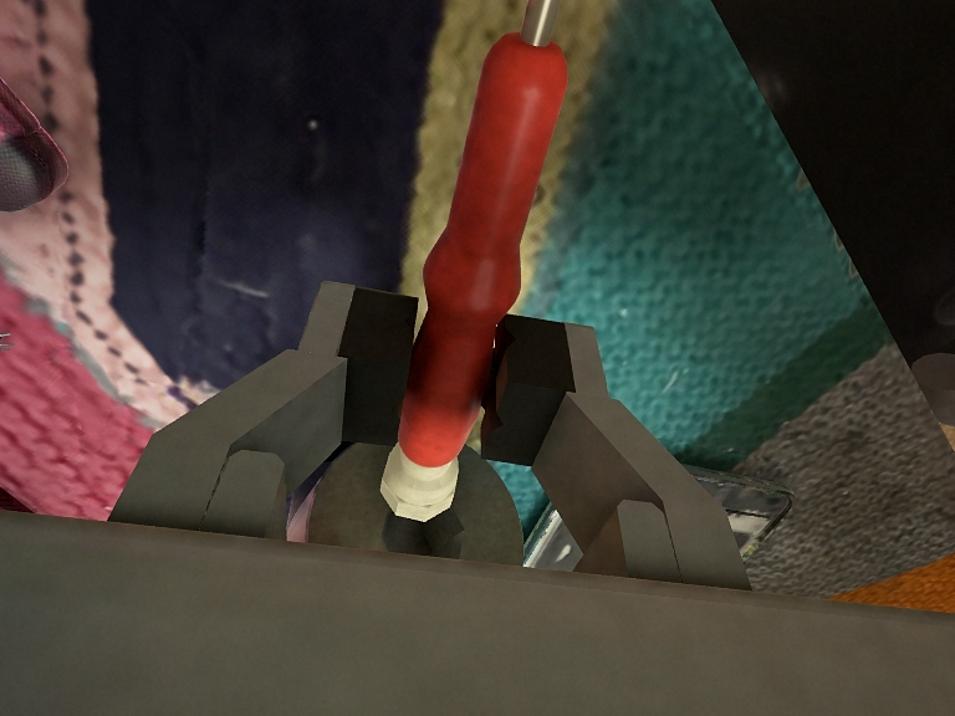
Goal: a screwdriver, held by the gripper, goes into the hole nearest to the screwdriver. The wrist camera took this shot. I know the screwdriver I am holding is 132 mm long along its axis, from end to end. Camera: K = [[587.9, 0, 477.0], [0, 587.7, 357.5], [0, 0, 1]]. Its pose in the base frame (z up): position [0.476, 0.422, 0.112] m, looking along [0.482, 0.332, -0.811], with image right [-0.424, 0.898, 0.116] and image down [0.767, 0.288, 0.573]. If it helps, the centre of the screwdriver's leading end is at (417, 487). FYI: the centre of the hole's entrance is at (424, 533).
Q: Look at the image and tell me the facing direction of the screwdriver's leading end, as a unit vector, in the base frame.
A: [0.93, 0.25, -0.26]

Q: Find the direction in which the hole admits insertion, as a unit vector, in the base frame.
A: [0.92, 0.00, -0.39]

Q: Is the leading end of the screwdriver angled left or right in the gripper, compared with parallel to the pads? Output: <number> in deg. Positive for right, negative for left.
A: 0

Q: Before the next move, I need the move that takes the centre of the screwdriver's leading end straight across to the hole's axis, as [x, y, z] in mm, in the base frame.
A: [3.1, 4.0, 7.3]

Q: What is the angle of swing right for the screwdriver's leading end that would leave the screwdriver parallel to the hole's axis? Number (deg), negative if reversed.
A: -14

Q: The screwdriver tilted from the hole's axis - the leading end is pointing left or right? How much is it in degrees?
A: 14° right

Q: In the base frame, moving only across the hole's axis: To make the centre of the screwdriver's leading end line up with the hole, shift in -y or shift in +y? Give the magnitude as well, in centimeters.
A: 0.4 cm +y

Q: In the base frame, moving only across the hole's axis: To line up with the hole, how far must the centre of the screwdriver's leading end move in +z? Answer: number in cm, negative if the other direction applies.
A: 0.7

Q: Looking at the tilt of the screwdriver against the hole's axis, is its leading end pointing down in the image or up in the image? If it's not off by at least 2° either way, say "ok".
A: down

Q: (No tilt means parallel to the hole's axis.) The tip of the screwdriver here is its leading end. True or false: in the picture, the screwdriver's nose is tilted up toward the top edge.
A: False

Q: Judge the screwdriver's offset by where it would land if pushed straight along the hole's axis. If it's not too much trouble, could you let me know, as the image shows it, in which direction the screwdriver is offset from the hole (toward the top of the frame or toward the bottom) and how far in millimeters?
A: Toward the top of the frame, 8 mm

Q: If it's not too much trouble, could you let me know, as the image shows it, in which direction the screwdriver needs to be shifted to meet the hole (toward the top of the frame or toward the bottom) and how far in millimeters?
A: Toward the bottom of the frame, 8 mm
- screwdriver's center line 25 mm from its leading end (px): (434, 421)
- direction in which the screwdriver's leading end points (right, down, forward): [-0.20, 0.64, 0.74]
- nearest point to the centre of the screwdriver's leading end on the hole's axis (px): (431, 528)
